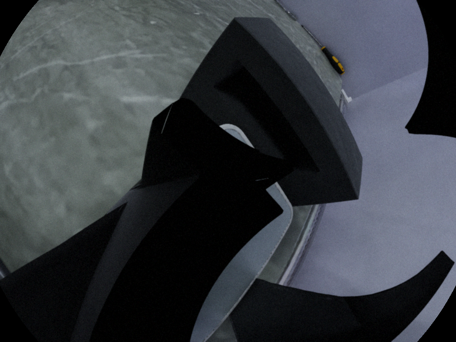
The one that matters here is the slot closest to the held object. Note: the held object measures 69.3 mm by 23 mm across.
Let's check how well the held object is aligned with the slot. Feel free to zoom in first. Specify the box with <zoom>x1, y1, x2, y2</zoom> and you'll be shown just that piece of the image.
<zoom>170, 0, 430, 260</zoom>
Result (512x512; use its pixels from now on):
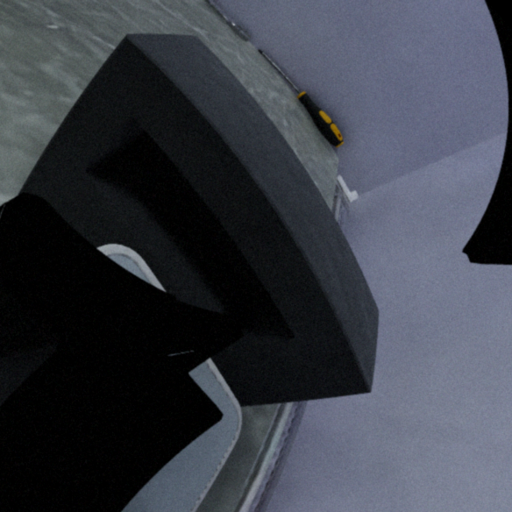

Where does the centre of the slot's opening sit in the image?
(190, 248)

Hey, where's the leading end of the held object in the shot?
(169, 339)

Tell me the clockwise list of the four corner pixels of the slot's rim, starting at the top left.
(131, 115), (295, 337), (229, 353), (82, 171)

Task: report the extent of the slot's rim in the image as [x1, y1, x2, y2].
[82, 115, 295, 353]

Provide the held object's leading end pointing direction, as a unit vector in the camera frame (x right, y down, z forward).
[0.58, -0.71, 0.40]

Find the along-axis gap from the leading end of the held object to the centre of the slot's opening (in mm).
15.4

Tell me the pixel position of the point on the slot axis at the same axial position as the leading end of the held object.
(163, 280)

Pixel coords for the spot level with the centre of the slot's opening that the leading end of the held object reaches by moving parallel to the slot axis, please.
(193, 306)

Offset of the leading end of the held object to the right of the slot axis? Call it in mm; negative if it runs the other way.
10.3

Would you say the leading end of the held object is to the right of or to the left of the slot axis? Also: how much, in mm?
10.3 mm right

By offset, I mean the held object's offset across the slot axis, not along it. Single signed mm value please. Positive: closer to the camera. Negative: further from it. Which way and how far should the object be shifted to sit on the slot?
17.4

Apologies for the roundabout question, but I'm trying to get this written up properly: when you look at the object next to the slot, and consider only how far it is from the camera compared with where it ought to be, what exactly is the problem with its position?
It's too far from the camera

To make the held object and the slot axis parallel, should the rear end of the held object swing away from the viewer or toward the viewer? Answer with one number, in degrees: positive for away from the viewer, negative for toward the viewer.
-7

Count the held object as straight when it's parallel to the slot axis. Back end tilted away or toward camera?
away

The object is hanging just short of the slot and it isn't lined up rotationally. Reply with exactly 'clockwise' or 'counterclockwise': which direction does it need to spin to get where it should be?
counterclockwise

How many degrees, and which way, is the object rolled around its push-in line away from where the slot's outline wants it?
10° clockwise.
